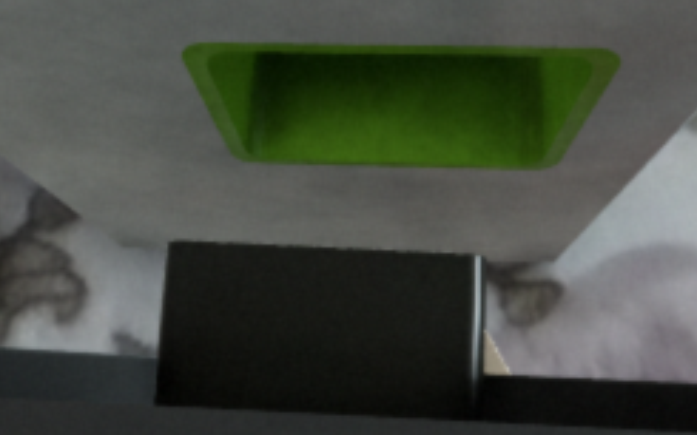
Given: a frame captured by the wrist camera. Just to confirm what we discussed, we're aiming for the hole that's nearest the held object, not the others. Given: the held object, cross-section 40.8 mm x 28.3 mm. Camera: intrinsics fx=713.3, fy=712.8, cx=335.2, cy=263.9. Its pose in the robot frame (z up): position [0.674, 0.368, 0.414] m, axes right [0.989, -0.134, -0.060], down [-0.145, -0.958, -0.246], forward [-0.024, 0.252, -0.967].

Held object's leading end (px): [327, 261]
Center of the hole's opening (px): [394, 116]
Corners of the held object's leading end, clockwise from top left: [161, 236], [491, 252], [455, 280], [204, 268]
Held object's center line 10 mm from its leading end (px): [324, 331]
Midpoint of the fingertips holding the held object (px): [319, 409]
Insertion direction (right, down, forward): [0.05, -0.97, 0.24]
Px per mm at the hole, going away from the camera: 3.6
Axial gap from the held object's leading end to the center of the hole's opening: 15 mm
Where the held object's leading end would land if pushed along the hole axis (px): [333, 164]
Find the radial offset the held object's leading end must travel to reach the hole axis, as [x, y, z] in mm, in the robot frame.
[8.5, -1.6, 16.1]
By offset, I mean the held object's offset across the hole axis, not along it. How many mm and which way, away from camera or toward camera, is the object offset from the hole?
16 mm away from the camera.
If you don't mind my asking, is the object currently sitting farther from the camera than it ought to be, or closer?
farther
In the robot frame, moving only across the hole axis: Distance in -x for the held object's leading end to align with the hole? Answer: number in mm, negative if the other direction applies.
-8
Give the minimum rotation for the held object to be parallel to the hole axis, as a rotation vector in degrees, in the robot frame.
[-6, 1, 0]
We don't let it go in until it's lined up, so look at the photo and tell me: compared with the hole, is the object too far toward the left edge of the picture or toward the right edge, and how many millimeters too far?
Toward the left edge, 8 mm
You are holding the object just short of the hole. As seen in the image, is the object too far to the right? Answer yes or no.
No
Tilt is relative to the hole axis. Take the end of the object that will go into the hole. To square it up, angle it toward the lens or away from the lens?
Away from the lens
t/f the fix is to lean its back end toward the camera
true
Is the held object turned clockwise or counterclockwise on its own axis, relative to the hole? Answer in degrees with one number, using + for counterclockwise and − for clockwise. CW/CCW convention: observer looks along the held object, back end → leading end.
-3.5
